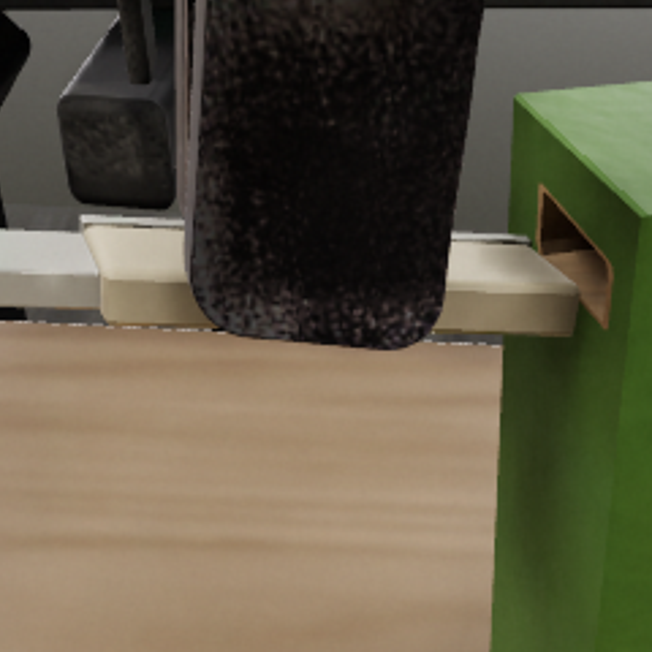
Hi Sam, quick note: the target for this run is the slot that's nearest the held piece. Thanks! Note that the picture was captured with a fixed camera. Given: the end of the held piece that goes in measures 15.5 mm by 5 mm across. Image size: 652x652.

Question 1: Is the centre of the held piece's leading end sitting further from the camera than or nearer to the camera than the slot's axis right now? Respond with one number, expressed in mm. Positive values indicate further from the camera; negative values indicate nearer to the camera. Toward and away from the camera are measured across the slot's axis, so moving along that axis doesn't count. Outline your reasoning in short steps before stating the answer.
Leading end at [551, 284], slot at [572, 255]
Gap along the axis ≈ 0.3 mm
Pushed straight in, it lands at [553, 284]
Its miss has a component of 21.0 px further from the camera
Scale that way ≈ 3.84 px/mm
Offset = 21.0 / 3.84 = 5.5 mm
So: 5.5
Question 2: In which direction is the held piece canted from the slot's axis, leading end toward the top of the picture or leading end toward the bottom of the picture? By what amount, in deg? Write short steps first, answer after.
Leading end at [551, 284]
50 mm back along its center line: [16, 266]
If it were straight, that would be at [26, 351]
The difference has a component of 84.9 px toward the top of the picture
At about 12.4 px/mm, that's 84.9 / 12.4 = 6.8 mm
Its tail end leans asin(6.8 / 50) = 8° that way, so its leading end points toward the bottom of the picture
So: 8 degrees down
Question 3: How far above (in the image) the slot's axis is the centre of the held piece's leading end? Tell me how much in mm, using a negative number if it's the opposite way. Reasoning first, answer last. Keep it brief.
Leading end at [551, 284], slot at [572, 255]
Gap along the axis ≈ 0.3 mm
Pushed straight in, it lands at [553, 284]
Its miss has a component of 26.6 px toward the bottom of the picture
Scale that way ≈ 11.29 px/mm
Offset = 26.6 / 11.29 = 2.4 mm
So: -2.4
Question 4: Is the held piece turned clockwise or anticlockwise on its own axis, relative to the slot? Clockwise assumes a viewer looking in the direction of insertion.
Anticlockwise
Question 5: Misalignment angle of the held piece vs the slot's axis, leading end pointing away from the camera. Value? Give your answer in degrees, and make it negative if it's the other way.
3
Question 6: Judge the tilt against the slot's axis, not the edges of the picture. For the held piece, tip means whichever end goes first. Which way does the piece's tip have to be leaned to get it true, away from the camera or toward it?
Toward
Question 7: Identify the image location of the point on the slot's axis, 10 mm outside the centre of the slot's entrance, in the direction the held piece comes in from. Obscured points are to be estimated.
[470, 267]
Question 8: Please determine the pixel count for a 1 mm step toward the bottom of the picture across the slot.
11.6
